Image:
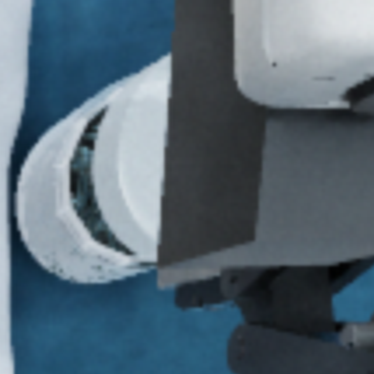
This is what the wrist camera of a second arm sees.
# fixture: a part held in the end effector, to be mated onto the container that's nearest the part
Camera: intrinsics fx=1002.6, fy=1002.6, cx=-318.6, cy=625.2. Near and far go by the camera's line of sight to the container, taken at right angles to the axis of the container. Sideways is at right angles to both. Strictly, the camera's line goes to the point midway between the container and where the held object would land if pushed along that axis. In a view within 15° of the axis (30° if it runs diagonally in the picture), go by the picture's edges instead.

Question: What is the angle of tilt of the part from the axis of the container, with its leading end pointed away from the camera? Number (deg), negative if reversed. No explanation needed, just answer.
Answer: -6.1
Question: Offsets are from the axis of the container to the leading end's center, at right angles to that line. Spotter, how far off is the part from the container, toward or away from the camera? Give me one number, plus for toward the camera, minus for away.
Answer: -8.6 mm
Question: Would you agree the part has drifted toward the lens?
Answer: No
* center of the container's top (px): [147, 172]
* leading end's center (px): [184, 161]
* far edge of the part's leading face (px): [271, 119]
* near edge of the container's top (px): [68, 211]
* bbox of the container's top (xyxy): [64, 82, 231, 259]
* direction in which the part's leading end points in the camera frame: [-0.13, -0.21, 0.97]
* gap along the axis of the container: 3.4 mm
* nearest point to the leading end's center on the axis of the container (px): [153, 170]
